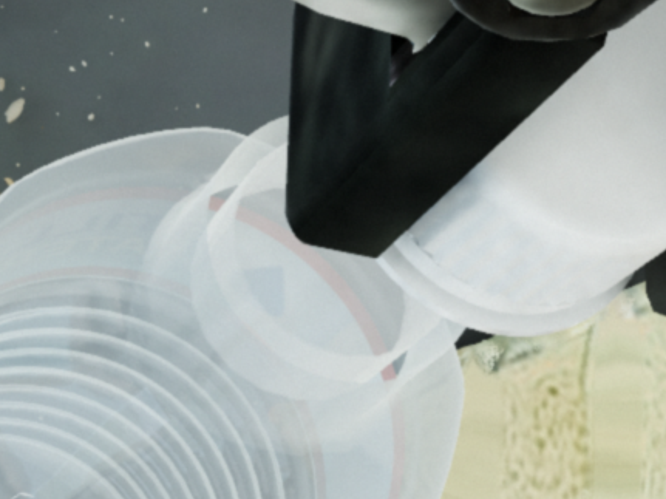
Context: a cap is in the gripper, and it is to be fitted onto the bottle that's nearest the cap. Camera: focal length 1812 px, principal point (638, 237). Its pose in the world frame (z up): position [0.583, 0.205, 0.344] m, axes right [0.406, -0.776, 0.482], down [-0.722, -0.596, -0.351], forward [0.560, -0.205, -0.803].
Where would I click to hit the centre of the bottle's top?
(349, 243)
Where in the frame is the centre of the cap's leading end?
(493, 175)
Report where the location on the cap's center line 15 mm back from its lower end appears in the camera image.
(583, 95)
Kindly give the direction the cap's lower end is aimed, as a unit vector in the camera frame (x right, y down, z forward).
[-0.50, 0.36, 0.79]
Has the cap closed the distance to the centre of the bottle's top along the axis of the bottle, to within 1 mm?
no
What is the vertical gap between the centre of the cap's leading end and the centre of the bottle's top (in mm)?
28 mm
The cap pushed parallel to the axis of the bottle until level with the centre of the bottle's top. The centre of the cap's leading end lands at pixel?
(366, 290)
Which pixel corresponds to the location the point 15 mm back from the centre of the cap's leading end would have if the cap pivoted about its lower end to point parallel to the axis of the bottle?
(579, 97)
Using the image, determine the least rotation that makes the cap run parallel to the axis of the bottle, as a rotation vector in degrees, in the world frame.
[-1, -1, 0]
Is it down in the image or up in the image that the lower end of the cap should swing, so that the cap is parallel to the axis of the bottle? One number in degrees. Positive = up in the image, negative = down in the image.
+1
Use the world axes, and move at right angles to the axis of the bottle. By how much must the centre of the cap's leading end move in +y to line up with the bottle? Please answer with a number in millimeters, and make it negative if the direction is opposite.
+4
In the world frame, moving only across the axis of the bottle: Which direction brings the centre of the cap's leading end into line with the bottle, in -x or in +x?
+x
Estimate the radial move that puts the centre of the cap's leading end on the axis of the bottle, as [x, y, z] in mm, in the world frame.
[2.9, 3.7, 0.0]
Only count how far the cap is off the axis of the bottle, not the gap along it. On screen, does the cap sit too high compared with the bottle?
No
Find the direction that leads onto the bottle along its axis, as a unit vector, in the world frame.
[0.00, 0.00, -1.00]
